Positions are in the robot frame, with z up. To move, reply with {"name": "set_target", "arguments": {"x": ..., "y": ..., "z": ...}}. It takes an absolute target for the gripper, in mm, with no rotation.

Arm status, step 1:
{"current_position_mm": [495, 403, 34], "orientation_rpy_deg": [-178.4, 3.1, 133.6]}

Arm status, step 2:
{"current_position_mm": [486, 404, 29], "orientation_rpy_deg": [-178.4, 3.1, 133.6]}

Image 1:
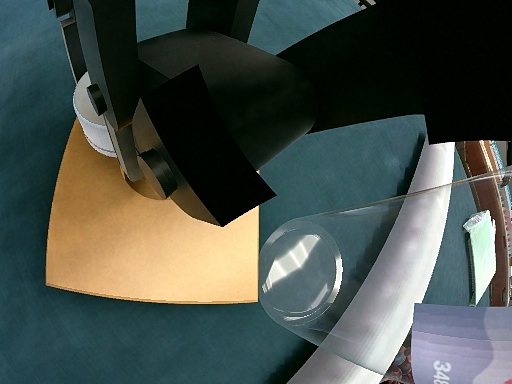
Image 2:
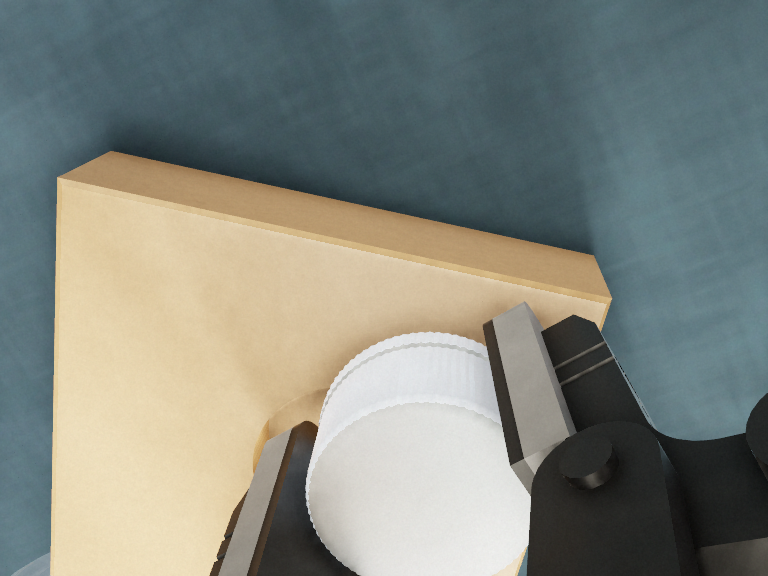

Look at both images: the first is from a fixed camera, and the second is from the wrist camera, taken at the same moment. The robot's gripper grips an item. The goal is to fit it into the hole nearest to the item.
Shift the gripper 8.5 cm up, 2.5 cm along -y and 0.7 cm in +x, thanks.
{"name": "set_target", "arguments": {"x": 493, "y": 379, "z": 114}}
